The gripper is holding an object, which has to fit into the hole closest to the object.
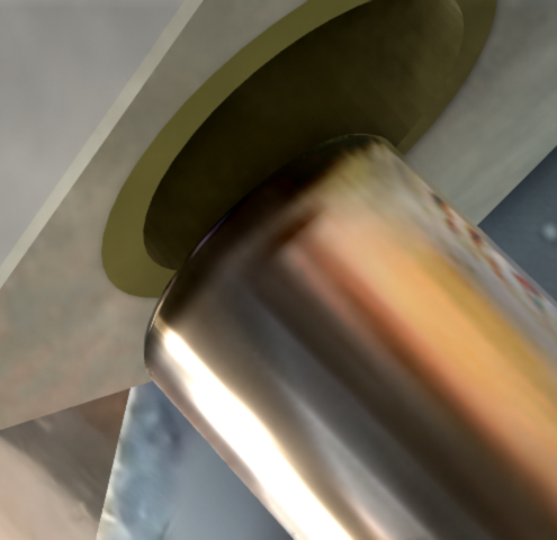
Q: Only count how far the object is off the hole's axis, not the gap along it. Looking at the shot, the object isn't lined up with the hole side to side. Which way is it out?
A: Left
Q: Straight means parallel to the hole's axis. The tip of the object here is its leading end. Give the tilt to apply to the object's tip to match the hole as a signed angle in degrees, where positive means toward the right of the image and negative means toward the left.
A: +6.8°
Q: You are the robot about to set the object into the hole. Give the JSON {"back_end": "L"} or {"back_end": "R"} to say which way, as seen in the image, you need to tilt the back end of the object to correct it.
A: {"back_end": "L"}
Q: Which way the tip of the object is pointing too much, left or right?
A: It points too much to the left.
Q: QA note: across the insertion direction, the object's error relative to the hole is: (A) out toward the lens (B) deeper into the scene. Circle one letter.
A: B
